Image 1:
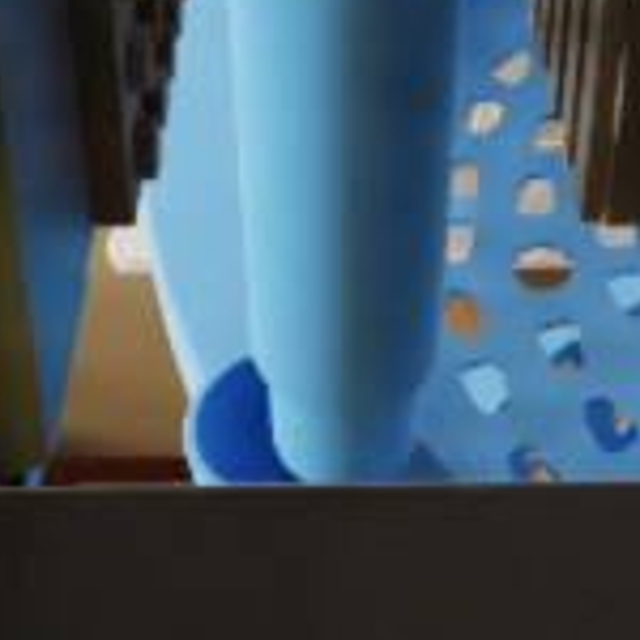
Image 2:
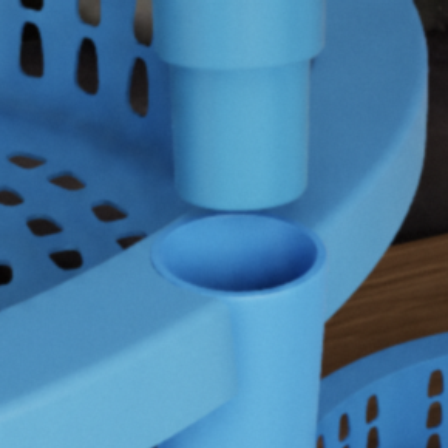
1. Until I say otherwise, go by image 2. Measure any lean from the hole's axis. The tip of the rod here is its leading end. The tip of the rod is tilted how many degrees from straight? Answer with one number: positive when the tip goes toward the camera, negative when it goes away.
+8°

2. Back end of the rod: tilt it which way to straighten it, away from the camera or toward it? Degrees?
Toward the camera, 8°

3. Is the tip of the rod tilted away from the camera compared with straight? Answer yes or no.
no

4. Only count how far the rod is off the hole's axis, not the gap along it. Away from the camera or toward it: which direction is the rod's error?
Away from the camera.

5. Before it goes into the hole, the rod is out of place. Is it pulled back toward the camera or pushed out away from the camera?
Pushed out

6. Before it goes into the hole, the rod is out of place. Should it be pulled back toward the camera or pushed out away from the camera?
Pulled back
